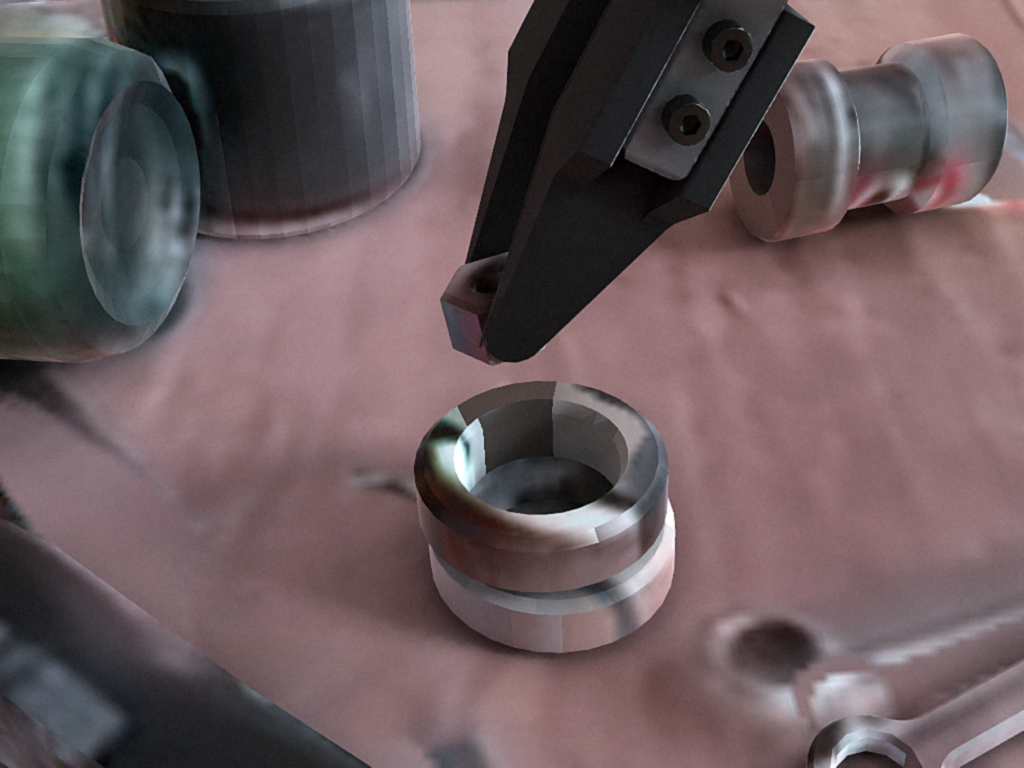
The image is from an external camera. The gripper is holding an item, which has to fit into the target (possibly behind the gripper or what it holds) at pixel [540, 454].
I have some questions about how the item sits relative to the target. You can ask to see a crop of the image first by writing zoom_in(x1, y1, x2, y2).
zoom_in(320, 240, 680, 600)
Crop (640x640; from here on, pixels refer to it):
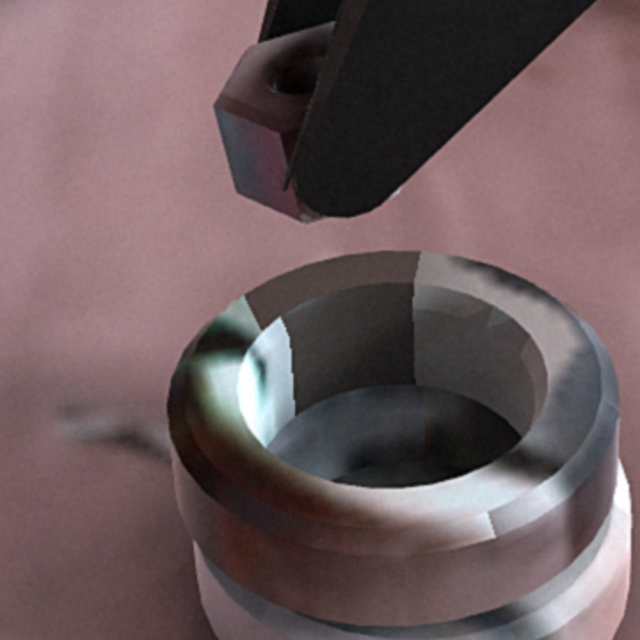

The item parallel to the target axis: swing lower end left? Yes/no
yes

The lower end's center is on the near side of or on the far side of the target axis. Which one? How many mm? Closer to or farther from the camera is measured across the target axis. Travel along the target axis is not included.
6 mm to the far side

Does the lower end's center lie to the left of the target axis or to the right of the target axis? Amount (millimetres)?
4 mm left

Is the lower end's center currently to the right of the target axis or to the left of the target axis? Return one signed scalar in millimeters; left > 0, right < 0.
4

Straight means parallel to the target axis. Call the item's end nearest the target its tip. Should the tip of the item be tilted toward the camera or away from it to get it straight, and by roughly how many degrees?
Away from the camera, 4.4°

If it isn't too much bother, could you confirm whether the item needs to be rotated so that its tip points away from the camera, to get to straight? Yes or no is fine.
Yes

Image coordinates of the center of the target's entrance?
[392, 381]

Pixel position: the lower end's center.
[333, 172]

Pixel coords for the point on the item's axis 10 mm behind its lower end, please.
[307, 68]

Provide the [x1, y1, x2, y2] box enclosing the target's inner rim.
[242, 284, 543, 487]

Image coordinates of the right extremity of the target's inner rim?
[544, 374]

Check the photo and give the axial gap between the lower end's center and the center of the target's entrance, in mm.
18

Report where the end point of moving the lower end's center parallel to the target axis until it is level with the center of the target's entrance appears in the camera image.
[341, 339]

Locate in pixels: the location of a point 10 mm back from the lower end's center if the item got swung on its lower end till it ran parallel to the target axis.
[327, 71]

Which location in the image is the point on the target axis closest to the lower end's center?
[386, 213]
